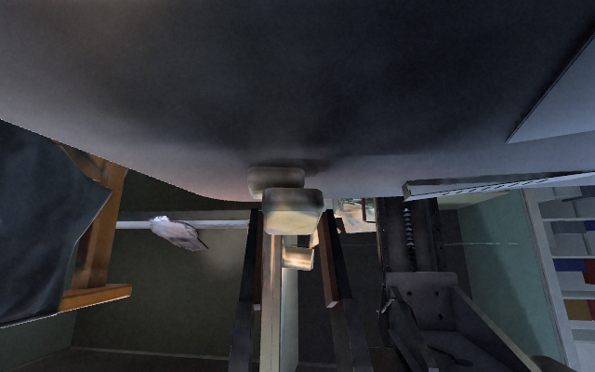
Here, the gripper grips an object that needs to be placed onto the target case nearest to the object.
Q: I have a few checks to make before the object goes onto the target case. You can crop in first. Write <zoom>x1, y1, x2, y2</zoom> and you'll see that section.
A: <zoom>210, 120, 370, 280</zoom>
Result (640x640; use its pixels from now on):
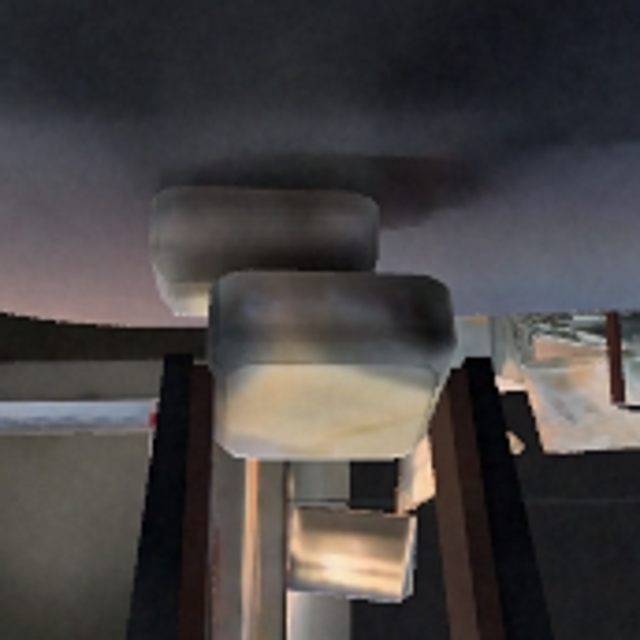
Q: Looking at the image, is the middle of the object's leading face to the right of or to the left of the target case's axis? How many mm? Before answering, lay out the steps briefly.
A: Leading end at (324, 335), target case at (261, 302)
Gap along the axis ≈ 6.8 mm
Pushed straight on, it lands at (324, 290)
Its miss has a component of 63.2 px to the right
Scale that way ≈ 6.49 px/mm
Offset = 63.2 / 6.49 = 9.7 mm
Answer: 9.7 mm right
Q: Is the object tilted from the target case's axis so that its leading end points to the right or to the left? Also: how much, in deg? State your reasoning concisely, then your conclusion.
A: Leading end at (324, 335)
10 mm back along its center line: (326, 395)
If it were straight, that would be at (324, 403)
The difference has a component of 1.3 px to the right
At about 6.94 px/mm, that's 1.3 / 6.94 = 0.2 mm
Its back end leans asin(0.2 / 10) = 1° that way, so its leading end points to the left
Answer: 1 deg left
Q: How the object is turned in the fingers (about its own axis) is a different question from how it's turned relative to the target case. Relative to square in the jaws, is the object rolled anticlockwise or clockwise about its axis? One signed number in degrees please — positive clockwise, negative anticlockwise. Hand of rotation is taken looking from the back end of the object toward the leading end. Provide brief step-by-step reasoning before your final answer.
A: Across its leading end, its midline runs from (210, 334) to (435, 336)
Square in the fingers, that would run from (210, 333) to (435, 337)
So it's rolled about 0°
Answer: 0
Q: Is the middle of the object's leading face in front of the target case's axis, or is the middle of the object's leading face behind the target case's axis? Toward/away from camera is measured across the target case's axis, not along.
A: In front
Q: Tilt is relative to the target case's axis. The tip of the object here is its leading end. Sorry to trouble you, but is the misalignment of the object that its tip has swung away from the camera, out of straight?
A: Yes
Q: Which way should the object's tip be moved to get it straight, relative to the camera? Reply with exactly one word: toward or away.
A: toward
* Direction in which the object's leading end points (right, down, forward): [-0.05, -0.80, 0.59]
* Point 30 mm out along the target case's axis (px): (258, 497)
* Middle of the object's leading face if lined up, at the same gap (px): (260, 344)
